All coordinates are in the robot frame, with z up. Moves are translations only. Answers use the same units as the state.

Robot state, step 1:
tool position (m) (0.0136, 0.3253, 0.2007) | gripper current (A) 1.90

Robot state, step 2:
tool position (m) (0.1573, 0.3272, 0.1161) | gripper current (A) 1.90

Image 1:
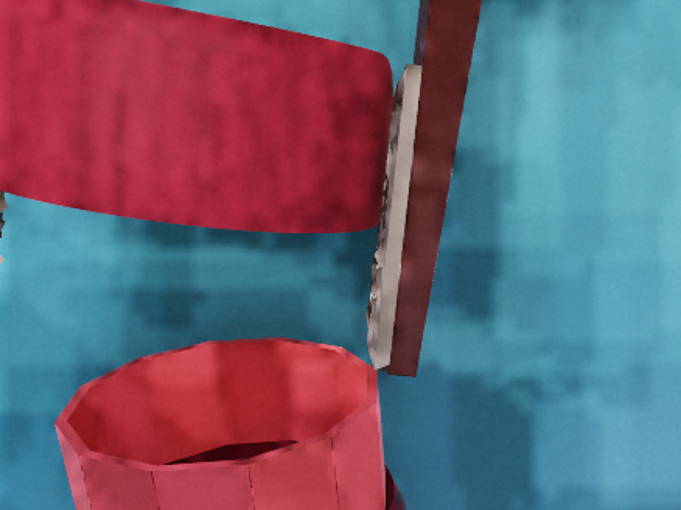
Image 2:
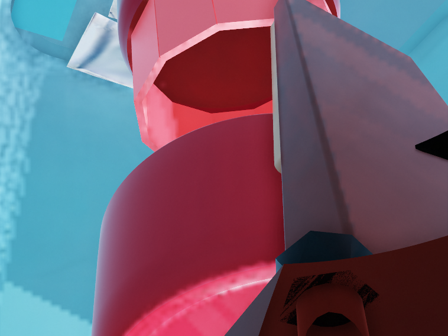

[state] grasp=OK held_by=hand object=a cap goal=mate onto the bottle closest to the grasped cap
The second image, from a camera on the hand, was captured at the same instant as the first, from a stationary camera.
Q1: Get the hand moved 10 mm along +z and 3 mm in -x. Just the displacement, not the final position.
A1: (-0.0030, 0.0000, 0.0100)
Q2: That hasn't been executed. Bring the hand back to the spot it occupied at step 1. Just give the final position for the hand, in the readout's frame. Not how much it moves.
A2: (0.0136, 0.3253, 0.2007)
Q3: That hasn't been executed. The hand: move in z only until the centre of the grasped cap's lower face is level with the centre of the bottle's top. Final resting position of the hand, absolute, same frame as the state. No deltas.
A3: (0.1573, 0.3272, 0.0882)
